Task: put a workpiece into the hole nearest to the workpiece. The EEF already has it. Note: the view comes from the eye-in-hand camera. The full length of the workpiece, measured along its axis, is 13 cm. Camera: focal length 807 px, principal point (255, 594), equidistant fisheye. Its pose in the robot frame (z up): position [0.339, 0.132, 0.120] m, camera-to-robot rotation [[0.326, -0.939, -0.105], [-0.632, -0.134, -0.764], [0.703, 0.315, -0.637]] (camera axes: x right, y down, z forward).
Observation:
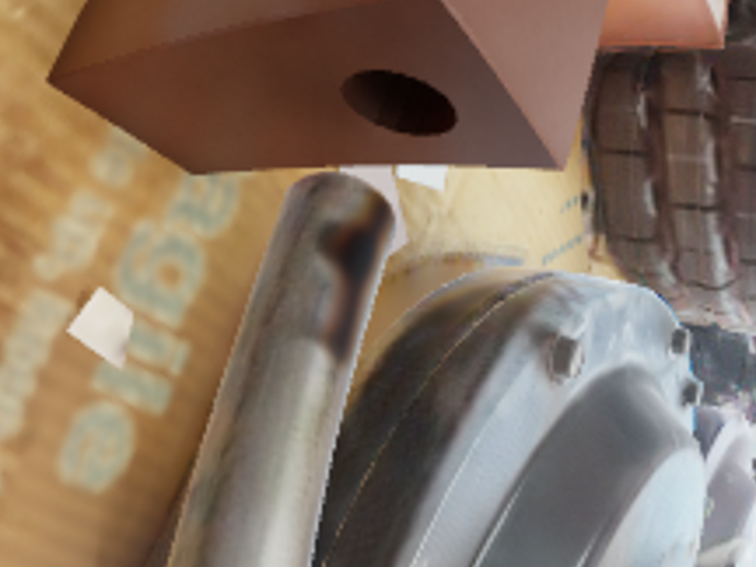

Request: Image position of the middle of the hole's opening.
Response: (398, 104)
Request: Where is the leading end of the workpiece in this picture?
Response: (342, 197)
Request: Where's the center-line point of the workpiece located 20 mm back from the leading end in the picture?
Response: (308, 331)
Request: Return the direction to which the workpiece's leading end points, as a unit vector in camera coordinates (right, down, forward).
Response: [0.24, -0.96, 0.18]
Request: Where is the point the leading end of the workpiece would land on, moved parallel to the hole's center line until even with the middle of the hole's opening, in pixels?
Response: (379, 95)
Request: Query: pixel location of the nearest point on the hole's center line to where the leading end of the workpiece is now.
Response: (362, 206)
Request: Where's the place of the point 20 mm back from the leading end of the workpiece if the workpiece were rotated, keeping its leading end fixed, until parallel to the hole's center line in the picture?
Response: (289, 344)
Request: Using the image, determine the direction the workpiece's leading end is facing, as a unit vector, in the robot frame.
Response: [0.96, -0.16, -0.25]
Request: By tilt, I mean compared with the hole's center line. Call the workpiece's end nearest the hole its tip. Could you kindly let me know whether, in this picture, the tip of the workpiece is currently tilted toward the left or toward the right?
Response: The tip is tilted toward the left.
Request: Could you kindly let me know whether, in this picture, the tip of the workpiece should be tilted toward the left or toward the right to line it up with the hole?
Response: The tip should be tilted toward the right.
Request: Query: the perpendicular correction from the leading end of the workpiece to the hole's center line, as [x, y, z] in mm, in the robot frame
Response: [0.0, -2.2, 1.6]
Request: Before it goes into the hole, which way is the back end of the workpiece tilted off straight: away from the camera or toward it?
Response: The back end is tilted 16° toward the camera.
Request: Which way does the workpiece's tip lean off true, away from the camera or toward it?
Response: Away
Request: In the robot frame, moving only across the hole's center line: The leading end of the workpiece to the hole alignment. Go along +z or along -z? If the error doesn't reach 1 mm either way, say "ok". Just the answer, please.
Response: +z
